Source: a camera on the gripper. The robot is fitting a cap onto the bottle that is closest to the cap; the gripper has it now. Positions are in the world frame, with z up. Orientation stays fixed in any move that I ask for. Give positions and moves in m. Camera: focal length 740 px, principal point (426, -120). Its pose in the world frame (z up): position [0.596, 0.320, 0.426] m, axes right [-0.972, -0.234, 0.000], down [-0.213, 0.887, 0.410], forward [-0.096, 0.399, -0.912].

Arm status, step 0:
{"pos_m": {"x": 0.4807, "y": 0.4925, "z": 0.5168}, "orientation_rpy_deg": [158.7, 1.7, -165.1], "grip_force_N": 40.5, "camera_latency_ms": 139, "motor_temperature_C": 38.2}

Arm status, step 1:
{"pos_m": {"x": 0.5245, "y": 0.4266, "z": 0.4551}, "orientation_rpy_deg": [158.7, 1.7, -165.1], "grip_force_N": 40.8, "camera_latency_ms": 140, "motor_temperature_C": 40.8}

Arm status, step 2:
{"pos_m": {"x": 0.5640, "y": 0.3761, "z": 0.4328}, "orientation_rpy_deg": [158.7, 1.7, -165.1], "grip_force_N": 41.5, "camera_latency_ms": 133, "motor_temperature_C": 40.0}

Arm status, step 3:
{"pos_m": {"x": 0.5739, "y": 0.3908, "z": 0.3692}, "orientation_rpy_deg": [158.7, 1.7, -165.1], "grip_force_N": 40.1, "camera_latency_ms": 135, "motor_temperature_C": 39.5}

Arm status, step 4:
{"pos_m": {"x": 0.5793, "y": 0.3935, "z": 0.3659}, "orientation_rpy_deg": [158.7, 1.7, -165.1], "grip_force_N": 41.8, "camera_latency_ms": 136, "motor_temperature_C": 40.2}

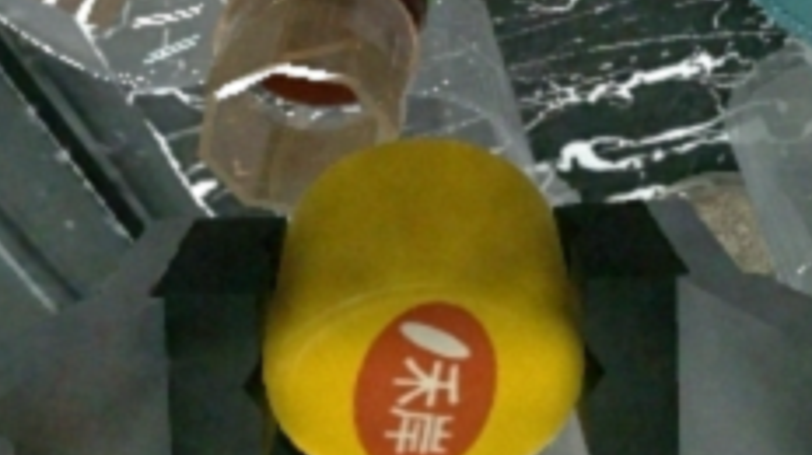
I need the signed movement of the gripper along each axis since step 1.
{"x": 0.0548, "y": -0.0331, "z": -0.0892}

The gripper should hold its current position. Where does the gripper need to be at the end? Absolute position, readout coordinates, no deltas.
{"x": 0.5793, "y": 0.3935, "z": 0.3659}
